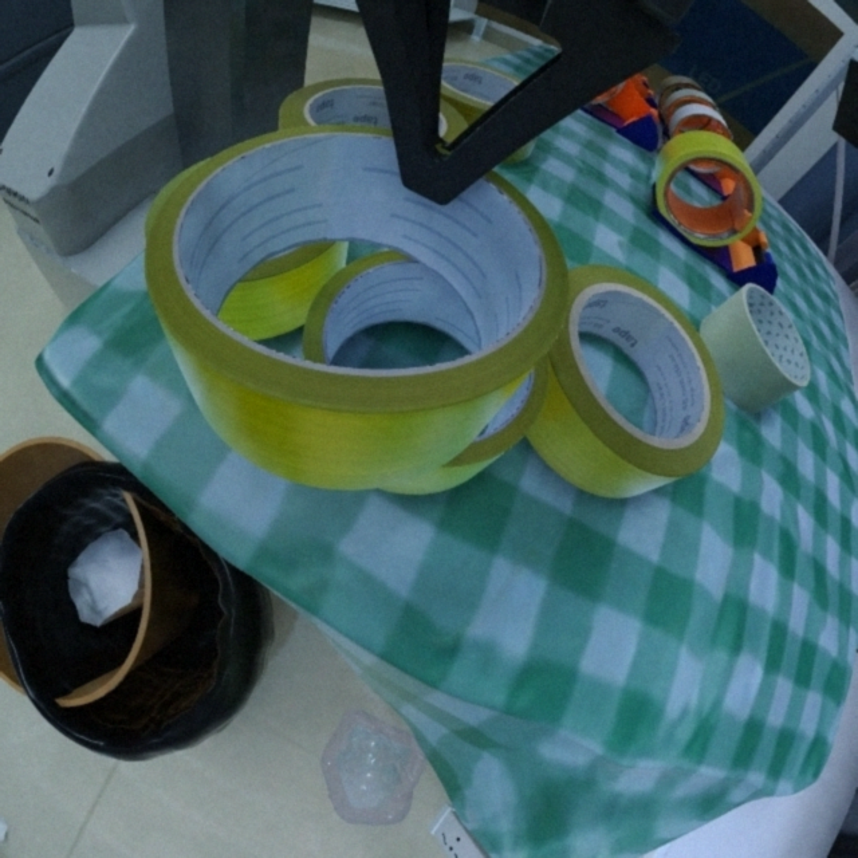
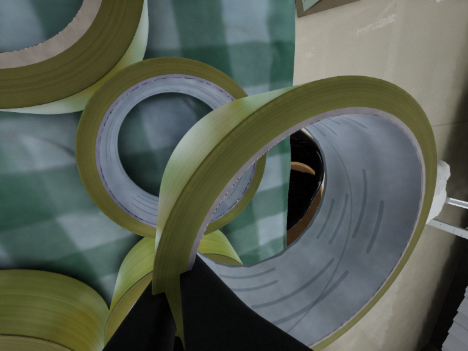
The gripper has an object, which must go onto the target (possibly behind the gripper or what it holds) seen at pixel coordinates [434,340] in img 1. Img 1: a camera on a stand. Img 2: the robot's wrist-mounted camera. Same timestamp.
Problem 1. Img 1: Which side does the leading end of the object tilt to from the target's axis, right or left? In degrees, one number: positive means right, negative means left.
1
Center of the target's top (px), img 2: [190, 160]
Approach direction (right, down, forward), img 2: [-0.39, -0.26, 0.88]
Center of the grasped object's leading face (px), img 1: [348, 331]
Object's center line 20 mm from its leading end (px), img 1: [356, 281]
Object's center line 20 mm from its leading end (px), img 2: [286, 219]
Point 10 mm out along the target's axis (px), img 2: [193, 164]
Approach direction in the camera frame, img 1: [-0.24, 0.35, 0.90]
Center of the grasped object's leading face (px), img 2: [261, 198]
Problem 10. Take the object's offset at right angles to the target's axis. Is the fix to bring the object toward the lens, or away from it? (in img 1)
Away from the lens, 21.0 mm.
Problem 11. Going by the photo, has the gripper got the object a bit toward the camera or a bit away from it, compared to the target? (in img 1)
A bit toward the camera, 21.0 mm.
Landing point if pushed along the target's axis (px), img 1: [343, 367]
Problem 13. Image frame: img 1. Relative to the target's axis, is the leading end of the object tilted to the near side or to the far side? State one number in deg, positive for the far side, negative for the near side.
-4
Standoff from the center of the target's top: 21.2 mm
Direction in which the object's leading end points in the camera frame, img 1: [-0.24, 0.41, 0.88]
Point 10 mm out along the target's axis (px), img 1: [442, 324]
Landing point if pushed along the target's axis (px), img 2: [242, 184]
